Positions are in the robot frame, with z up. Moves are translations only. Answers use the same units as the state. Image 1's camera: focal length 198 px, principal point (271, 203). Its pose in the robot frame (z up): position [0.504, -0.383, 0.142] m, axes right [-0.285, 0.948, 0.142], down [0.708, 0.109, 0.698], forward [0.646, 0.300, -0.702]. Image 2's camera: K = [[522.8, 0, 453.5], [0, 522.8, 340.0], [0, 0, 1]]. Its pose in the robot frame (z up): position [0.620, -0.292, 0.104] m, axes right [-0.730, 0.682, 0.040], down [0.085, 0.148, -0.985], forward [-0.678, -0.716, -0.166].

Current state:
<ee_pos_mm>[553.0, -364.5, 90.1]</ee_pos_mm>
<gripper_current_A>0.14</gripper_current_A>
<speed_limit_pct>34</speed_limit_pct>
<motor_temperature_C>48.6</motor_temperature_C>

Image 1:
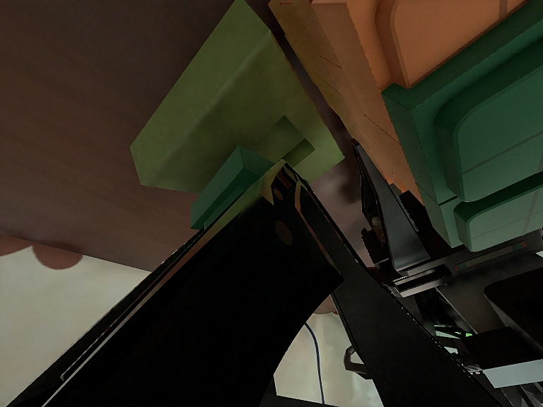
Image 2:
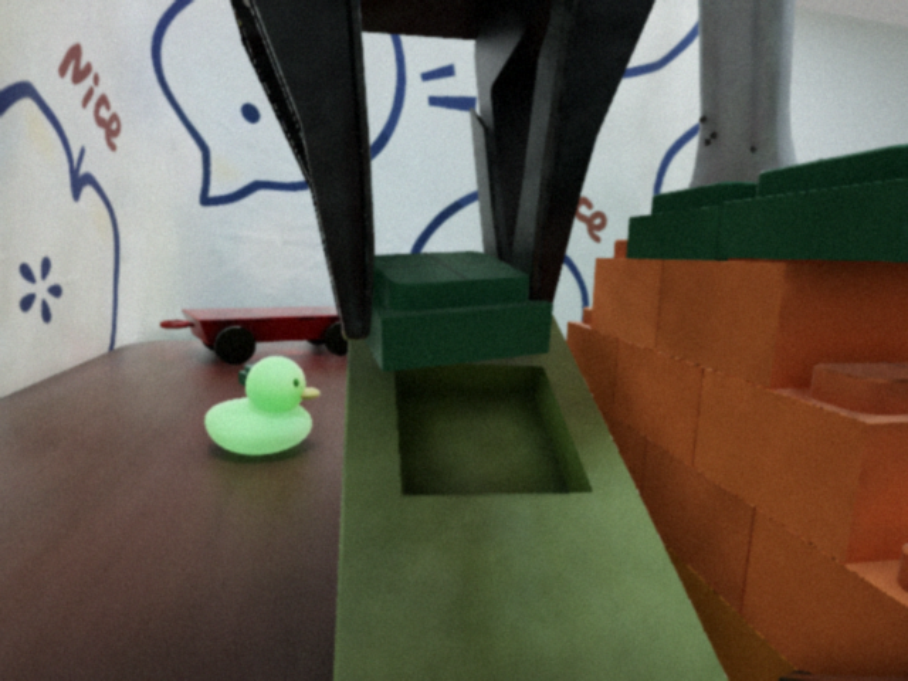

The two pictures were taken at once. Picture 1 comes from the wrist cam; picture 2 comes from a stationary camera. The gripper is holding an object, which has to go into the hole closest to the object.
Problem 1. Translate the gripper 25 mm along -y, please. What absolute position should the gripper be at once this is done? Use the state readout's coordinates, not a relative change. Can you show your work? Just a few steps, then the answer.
Now at [553.0, -364.5, 90.1]
Move by [0.0, -25.0, 0.0]
x: 553.0 + 0.0 = 553.0
y: -364.5 - 25.0 = -389.5
z: 90.1 + 0.0 = 90.1
=> [553.0, -389.5, 90.1]
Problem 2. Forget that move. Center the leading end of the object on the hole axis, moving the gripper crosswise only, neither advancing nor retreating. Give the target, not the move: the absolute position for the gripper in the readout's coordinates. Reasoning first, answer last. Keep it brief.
Now at [553.0, -364.5, 90.1]
Move by [-1.3, 13.9, -6.3]
x: 553.0 - 1.3 = 551.7
y: -364.5 + 13.9 = -350.6
z: 90.1 - 6.3 = 83.8
=> [551.7, -350.6, 83.8]
